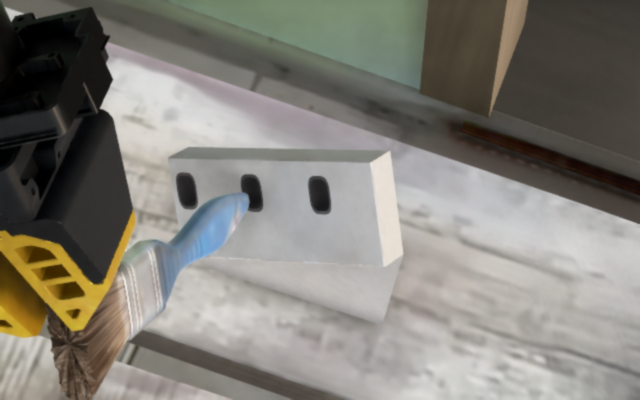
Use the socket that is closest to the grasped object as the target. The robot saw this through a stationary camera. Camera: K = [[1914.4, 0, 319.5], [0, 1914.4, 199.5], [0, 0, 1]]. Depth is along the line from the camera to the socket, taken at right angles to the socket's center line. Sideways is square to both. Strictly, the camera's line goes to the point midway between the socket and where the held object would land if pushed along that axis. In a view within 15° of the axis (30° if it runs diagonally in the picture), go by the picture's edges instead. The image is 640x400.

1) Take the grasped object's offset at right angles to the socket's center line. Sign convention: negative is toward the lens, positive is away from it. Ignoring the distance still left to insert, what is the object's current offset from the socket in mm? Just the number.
-1.9

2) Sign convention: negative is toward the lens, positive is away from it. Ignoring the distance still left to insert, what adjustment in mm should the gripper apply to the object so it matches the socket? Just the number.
1.9

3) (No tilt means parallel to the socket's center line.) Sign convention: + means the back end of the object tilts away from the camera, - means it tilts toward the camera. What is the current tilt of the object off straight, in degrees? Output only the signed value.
-12

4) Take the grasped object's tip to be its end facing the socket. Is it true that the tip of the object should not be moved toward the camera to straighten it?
No

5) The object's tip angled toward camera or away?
away
